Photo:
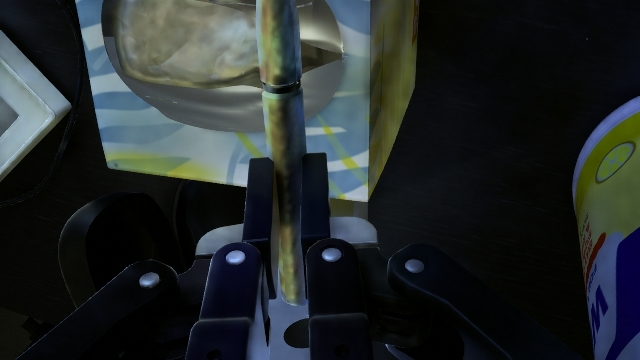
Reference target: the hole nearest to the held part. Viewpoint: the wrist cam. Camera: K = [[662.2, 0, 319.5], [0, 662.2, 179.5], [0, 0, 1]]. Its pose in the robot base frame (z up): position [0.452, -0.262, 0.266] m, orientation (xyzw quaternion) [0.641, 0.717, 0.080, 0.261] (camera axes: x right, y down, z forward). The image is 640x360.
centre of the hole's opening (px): (306, 332)
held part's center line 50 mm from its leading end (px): (288, 162)
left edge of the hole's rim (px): (283, 338)
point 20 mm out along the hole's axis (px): (295, 283)
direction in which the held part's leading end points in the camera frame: [0.04, 0.86, 0.52]
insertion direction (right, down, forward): [0.17, 0.89, 0.42]
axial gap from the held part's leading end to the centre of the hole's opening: 17 mm
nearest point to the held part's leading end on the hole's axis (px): (297, 291)
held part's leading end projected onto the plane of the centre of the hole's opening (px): (307, 337)
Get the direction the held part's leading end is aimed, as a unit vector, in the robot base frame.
[1.00, 0.07, -0.07]
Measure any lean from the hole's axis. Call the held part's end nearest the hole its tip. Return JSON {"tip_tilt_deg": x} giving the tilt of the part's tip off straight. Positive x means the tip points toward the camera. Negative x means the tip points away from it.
{"tip_tilt_deg": -7}
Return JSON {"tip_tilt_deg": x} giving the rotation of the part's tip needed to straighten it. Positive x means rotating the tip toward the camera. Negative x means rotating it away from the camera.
{"tip_tilt_deg": 7}
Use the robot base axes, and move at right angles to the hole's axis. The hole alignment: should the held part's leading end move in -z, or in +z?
-z
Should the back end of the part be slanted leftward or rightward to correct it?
It should be slanted leftward.
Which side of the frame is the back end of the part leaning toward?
Right
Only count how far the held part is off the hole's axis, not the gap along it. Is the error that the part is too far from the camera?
No
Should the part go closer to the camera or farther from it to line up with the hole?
Farther
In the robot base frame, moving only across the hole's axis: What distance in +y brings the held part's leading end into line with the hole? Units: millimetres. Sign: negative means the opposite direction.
-1
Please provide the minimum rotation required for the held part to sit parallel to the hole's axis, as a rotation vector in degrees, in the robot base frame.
[1, -4, 9]
